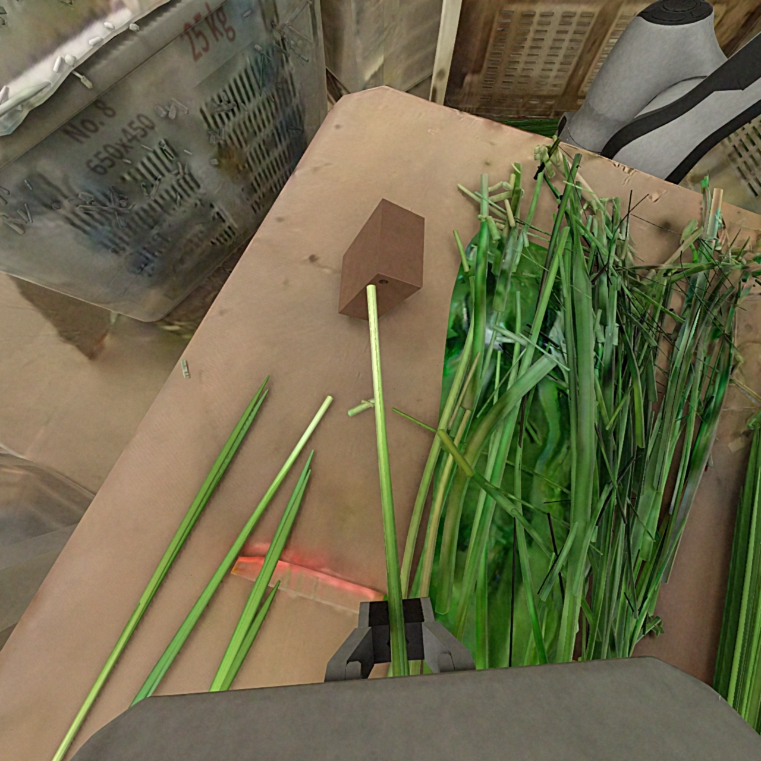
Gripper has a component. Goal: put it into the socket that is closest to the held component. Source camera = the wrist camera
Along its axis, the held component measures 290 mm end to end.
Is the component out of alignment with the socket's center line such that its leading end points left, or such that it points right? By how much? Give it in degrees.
8° left
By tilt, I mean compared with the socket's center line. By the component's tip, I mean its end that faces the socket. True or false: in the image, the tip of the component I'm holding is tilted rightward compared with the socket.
False
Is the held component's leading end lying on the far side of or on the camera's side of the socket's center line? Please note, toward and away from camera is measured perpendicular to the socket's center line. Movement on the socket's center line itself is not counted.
Camera's side
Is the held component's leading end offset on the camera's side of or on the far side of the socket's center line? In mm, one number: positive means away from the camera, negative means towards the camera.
-5.1
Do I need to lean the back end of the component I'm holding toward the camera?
Yes.
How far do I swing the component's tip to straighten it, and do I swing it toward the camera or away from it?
6°, away from the camera
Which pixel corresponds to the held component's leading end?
[370, 284]
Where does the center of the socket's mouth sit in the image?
[383, 281]
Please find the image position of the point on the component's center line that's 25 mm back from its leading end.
[374, 328]
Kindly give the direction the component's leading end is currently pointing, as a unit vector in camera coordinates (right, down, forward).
[-0.07, -1.00, 0.07]
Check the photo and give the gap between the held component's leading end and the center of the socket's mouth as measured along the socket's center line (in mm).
5.1
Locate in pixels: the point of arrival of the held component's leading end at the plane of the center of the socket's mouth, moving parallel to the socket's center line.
[371, 276]
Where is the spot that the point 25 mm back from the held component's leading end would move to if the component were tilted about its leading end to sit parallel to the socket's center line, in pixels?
[368, 327]
